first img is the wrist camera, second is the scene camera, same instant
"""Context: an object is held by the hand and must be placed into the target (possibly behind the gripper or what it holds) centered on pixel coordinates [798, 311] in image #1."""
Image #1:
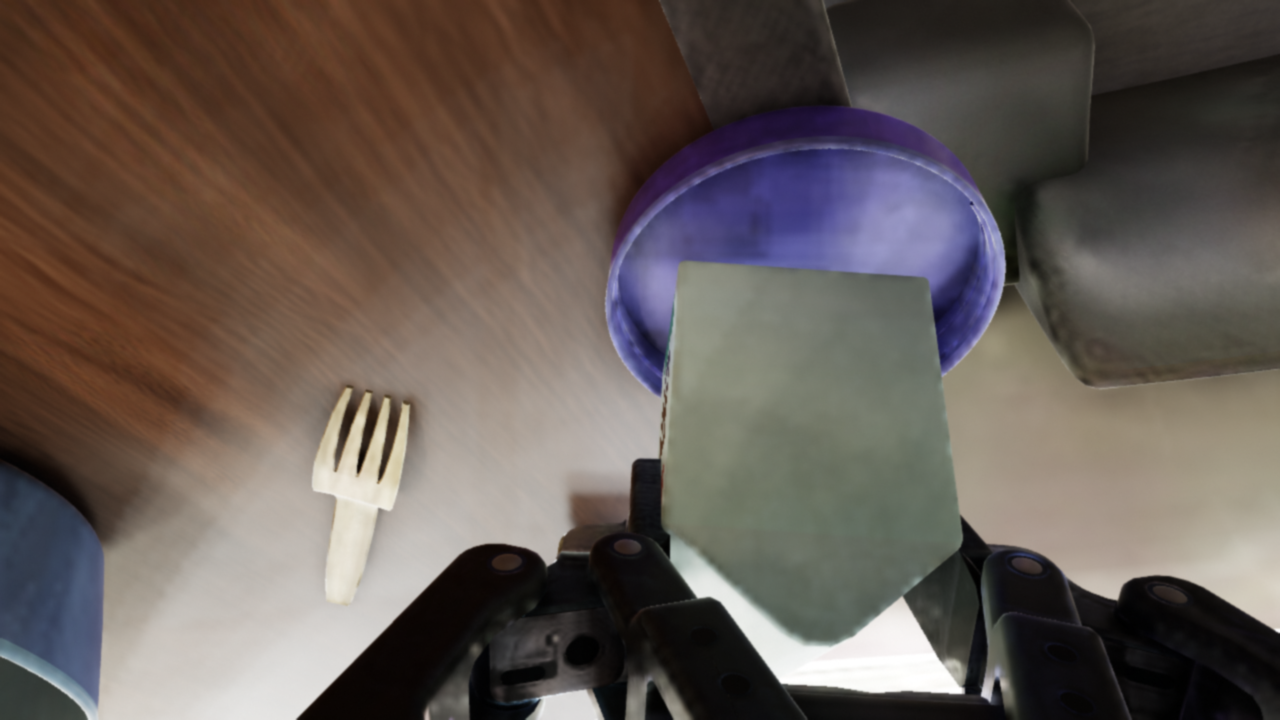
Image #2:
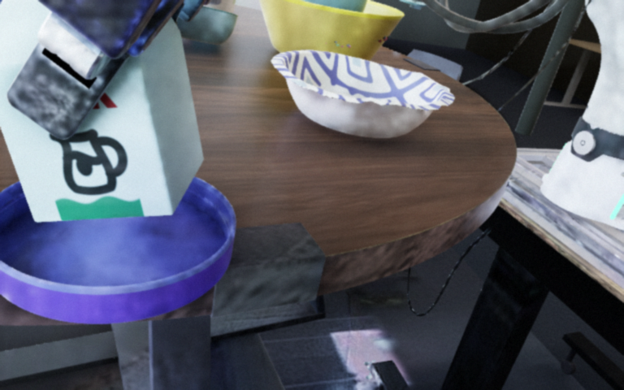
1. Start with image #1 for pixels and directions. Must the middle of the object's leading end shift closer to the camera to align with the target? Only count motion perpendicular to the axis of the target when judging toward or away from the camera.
no

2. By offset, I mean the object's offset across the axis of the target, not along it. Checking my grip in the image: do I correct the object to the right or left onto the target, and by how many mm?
Right, 4.9 mm

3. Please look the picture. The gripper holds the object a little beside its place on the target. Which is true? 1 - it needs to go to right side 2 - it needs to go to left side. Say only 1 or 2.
1

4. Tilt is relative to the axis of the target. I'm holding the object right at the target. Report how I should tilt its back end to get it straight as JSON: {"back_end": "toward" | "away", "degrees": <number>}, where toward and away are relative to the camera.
{"back_end": "toward", "degrees": 13.9}

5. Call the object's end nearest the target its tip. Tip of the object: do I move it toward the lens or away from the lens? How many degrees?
Away from the lens, 13.9°

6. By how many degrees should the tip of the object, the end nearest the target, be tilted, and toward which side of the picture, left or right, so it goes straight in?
4.9° to the left

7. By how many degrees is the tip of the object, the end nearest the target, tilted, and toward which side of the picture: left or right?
4.9° to the right

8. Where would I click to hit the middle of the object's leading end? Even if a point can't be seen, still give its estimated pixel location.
(779, 330)

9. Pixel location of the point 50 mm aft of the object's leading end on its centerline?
(785, 545)

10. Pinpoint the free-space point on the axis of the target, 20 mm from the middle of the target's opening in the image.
(808, 373)

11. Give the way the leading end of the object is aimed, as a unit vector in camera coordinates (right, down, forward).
[0.06, -0.88, 0.48]

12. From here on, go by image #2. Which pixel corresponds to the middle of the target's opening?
(117, 214)

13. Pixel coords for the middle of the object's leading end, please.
(128, 188)

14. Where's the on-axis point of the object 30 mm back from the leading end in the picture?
(109, 115)

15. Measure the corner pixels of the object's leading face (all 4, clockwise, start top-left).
(33, 223), (93, 167), (204, 160), (173, 216)

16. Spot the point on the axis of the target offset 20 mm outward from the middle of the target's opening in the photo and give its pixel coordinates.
(117, 169)

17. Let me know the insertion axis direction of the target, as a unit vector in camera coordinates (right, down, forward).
[-0.18, 0.87, 0.46]

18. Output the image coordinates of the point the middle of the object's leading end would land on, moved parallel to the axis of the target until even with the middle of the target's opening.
(128, 208)

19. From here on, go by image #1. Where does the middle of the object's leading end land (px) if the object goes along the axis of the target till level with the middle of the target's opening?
(776, 303)

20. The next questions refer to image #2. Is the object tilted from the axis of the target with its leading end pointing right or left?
right

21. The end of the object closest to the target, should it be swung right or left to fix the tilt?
It should be swung left.

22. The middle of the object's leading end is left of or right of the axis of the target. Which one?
right
